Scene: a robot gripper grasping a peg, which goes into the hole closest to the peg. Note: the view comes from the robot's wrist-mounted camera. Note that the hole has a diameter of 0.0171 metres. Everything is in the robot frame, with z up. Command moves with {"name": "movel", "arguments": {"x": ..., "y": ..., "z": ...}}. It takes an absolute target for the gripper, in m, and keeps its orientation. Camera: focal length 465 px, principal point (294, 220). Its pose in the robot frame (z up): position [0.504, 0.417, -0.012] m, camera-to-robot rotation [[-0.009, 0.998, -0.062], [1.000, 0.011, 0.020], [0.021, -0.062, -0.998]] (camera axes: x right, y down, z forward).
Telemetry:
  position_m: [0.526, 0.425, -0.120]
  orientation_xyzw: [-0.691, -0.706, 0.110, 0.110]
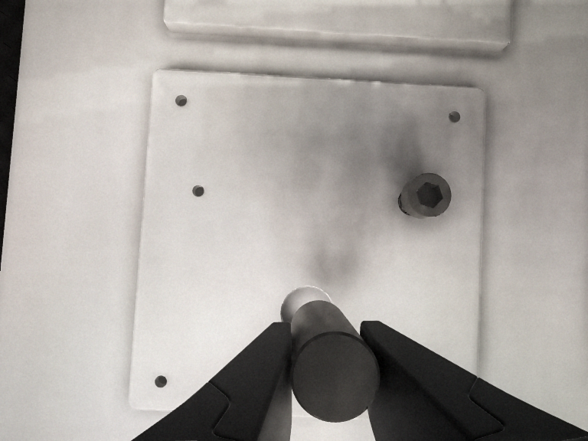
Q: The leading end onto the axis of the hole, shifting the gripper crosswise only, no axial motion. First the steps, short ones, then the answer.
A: Now at [0.526, 0.425, -0.120]
Move by [-0.002, -0.002, 0.000]
x: 0.526 - 0.002 = 0.524
y: 0.425 - 0.002 = 0.423
z: -0.120 + 0.000 = -0.120
=> {"name": "movel", "arguments": {"x": 0.524, "y": 0.423, "z": -0.120}}
